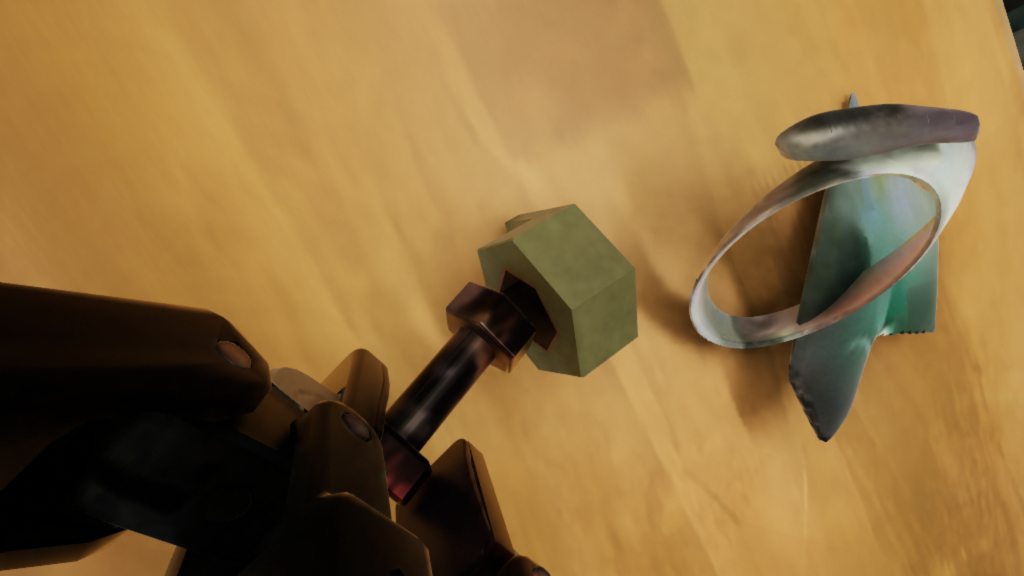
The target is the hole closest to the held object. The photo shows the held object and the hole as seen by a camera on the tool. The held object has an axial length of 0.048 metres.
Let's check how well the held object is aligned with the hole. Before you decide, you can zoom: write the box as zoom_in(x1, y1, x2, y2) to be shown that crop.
zoom_in(270, 140, 660, 530)
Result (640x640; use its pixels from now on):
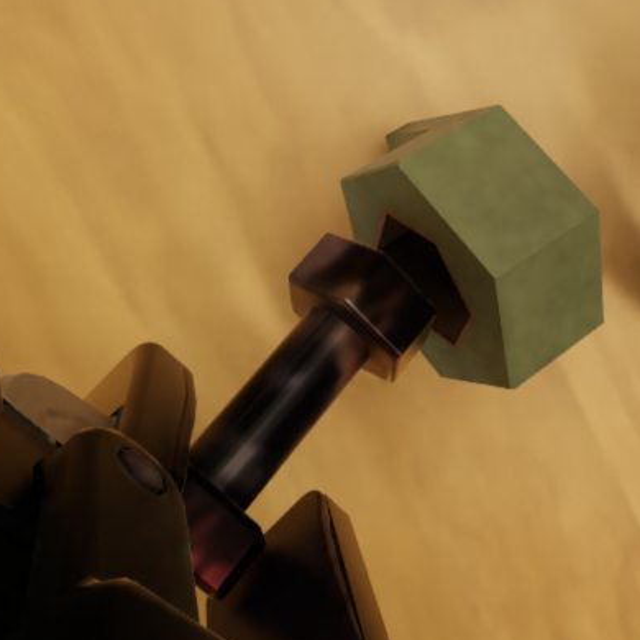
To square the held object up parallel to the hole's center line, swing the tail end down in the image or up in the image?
up
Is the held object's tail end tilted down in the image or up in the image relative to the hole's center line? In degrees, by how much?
17° down
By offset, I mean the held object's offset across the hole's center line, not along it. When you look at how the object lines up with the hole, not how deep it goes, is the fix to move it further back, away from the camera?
Yes
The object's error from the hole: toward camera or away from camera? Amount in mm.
Toward camera, 4 mm.
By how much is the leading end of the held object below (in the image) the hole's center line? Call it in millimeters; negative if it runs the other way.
-3
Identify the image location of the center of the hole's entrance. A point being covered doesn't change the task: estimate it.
[421, 280]
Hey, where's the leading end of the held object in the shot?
[383, 281]
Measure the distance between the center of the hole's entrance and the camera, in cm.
13.9 cm
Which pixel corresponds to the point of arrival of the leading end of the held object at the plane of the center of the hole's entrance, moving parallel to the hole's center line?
[419, 259]
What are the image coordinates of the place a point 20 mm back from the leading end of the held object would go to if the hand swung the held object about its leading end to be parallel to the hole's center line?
[270, 351]
